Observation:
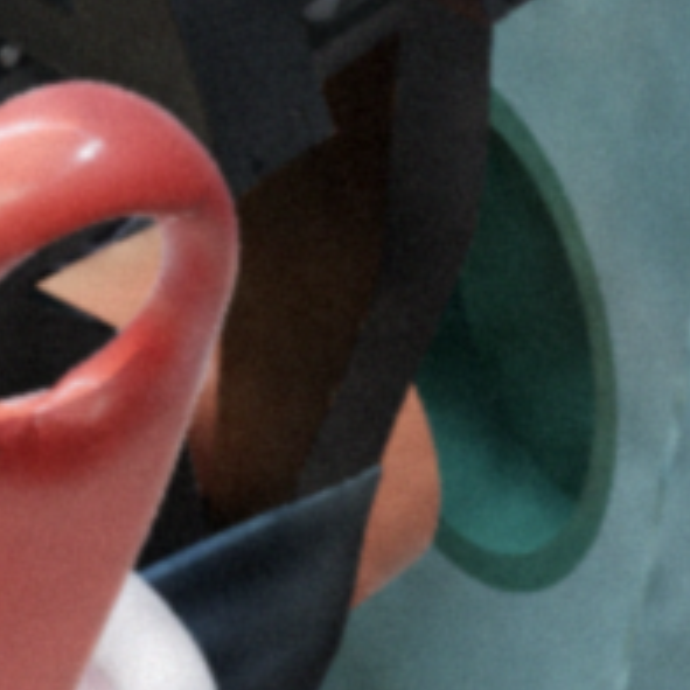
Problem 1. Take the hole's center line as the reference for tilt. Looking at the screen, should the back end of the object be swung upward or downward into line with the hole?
upward
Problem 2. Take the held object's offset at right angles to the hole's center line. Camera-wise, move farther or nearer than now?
Nearer
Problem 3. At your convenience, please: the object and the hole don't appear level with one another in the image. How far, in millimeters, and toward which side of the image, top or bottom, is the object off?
Toward the bottom, 1.6 mm
